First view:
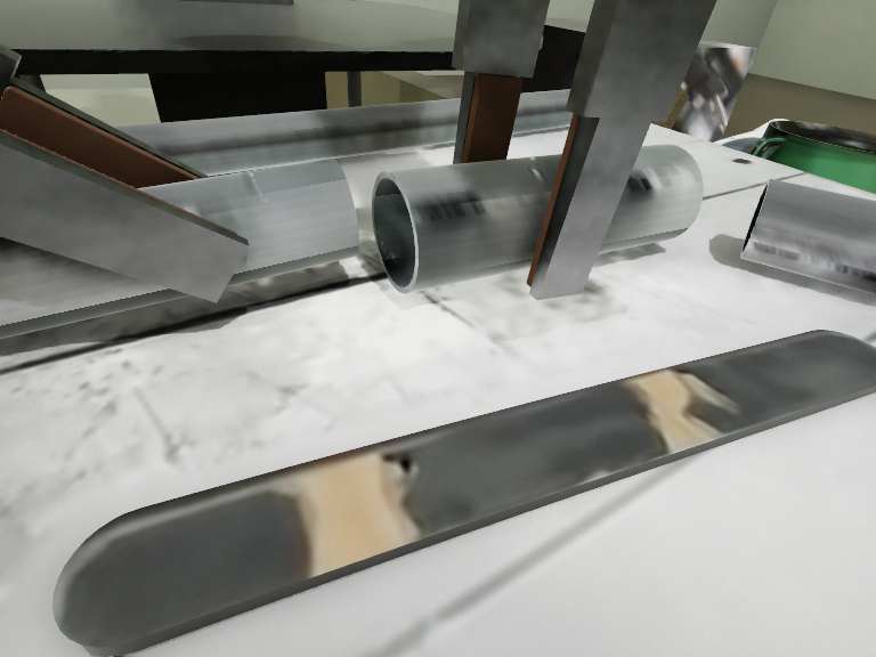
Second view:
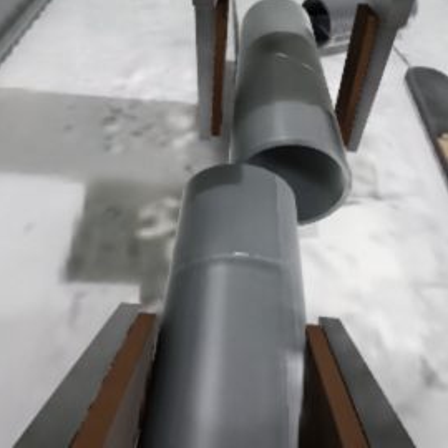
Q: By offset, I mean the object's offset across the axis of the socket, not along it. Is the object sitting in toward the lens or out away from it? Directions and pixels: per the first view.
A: out

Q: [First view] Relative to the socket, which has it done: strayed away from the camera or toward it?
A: away

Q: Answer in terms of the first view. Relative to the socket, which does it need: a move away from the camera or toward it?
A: toward

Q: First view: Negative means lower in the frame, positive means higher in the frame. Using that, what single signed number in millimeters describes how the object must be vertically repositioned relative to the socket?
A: -8.8 mm

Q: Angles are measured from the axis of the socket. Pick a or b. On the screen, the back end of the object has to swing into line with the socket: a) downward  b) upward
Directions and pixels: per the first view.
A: b

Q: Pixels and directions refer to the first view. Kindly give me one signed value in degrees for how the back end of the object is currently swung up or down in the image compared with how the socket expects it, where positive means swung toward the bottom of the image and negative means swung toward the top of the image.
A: +2°

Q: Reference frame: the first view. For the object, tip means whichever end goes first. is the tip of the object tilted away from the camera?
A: no
